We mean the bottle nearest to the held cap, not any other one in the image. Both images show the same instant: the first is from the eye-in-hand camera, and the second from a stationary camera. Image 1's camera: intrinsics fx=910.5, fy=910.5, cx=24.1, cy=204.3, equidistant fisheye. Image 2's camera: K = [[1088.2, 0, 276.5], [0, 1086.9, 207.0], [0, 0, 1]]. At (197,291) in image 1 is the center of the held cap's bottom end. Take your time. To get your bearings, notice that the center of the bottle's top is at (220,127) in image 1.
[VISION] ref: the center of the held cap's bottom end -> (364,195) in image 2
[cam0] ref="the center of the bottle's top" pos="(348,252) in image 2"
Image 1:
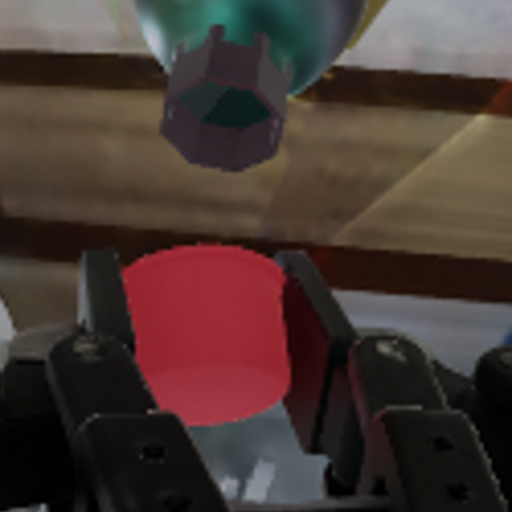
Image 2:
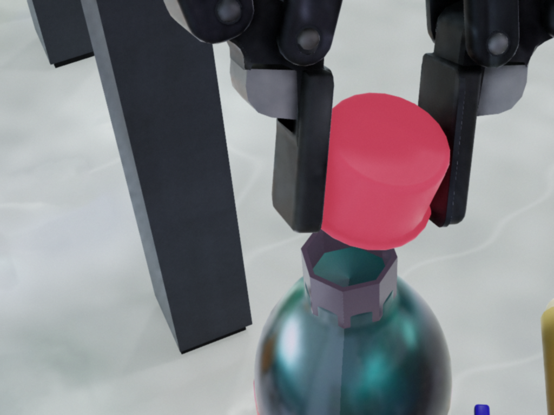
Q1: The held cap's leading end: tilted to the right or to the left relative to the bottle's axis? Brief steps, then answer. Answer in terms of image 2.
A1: Leading end at (364,195)
20 mm back along its center line: (387,141)
If it were straight, that would be at (364,136)
The difference has a component of 23.2 px to the right
At about 4.44 px/mm, that's 23.2 / 4.44 = 5.2 mm
Its back end leans asin(5.2 / 20) = 15° that way, so its leading end points to the left
Final answer: left
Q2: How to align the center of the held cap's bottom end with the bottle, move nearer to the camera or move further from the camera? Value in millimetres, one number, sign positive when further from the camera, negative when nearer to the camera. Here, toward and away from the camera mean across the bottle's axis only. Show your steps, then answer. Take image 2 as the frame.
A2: Image 2: leading end at (364,195), bottle at (348,252)
Image 1: leading end at (197,291), bottle at (220,127)
Let g be the gap along the axis, d the offset away from image 2's camera, and s the offset to the right in image 2
s ≈ 4.2 mm
In image 2 it looks 13.7 mm out along the axis: 0.62 g + 0.78 d - 0.01 s = 13.7
In image 1 it looks 30.2 mm out along the axis: 0.68 g - 0.71 d + 0.2 s = 30.2
Solving: g = 33.6 mm, d = -9.1 mm
Final answer: 9.1
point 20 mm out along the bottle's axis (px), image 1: (207,199)
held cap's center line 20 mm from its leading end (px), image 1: (204,392)
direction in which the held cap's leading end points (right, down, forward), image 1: [0.03, -0.82, 0.57]
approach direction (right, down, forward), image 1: [0.27, -0.72, 0.64]
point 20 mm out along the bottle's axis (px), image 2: (347,203)
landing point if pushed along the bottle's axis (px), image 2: (364,279)
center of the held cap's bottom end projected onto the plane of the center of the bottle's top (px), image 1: (221,163)
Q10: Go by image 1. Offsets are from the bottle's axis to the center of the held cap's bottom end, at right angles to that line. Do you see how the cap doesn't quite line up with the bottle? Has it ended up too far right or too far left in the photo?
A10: It's ended up too far right.
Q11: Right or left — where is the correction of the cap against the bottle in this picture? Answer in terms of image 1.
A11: Left
